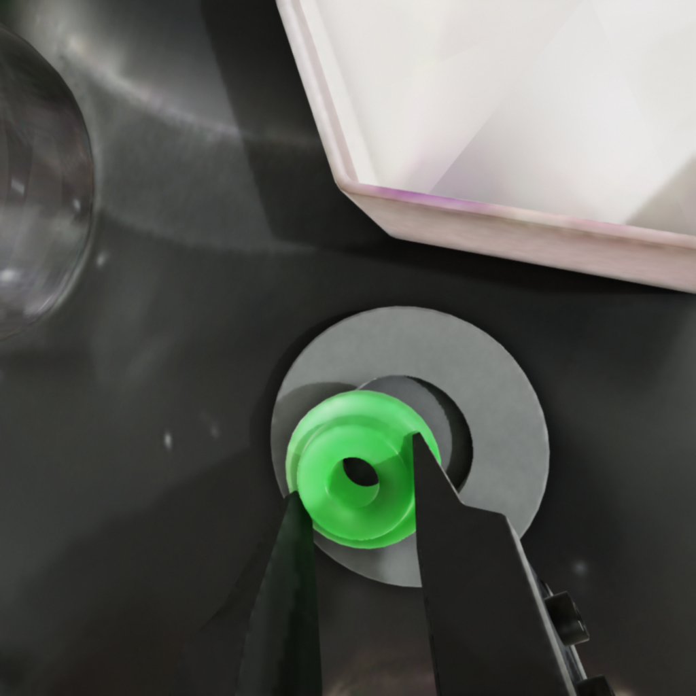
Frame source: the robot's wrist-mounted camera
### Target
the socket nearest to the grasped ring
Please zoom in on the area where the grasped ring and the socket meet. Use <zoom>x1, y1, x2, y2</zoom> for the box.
<zoom>250, 280, 560, 590</zoom>
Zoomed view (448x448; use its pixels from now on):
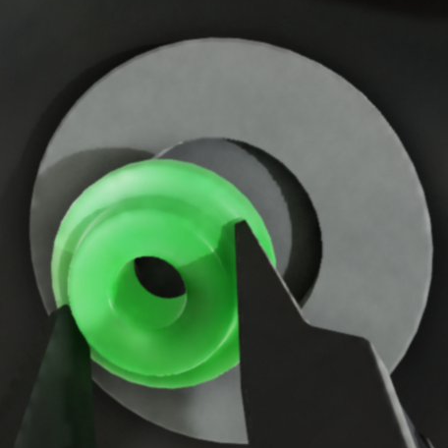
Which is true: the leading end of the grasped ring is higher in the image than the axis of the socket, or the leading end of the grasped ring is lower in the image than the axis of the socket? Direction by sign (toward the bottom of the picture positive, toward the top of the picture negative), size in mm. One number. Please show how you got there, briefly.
Leading end at (166, 266), socket at (214, 241)
Gap along the axis ≈ 14.0 mm
Pushed straight in, it lands at (187, 246)
Its miss has a component of 6.1 px toward the bottom of the picture
Scale that way ≈ 5.92 px/mm
Offset = 6.1 / 5.92 = 1.0 mm
=> 1.0
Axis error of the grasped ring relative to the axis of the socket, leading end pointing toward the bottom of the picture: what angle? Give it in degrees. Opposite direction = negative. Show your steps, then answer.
Leading end at (166, 266)
10 mm back along its center line: (152, 287)
If it were straight, that would be at (147, 283)
The difference has a component of 3.7 px toward the bottom of the picture
At about 7.22 px/mm, that's 3.7 / 7.22 = 0.5 mm
Its tail end leans asin(0.5 / 10) = 3° that way, so its leading end points toward the top of the picture
=> -3
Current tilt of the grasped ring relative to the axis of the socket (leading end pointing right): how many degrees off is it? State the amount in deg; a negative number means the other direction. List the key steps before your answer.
Leading end at (166, 266)
10 mm back along its center line: (152, 287)
If it were straight, that would be at (147, 283)
The difference has a component of 4.9 px right
At about 7.01 px/mm, that's 4.9 / 7.01 = 0.7 mm
Its tail end leans asin(0.7 / 10) = 4° that way, so its leading end points left
=> -4
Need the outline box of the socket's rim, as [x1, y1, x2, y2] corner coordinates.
[115, 137, 321, 345]
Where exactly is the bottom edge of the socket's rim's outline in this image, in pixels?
(214, 345)
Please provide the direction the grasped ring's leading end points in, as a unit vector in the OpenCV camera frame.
[0.22, -0.07, 0.97]
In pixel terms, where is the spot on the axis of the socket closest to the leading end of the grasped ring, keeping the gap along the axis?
(196, 261)
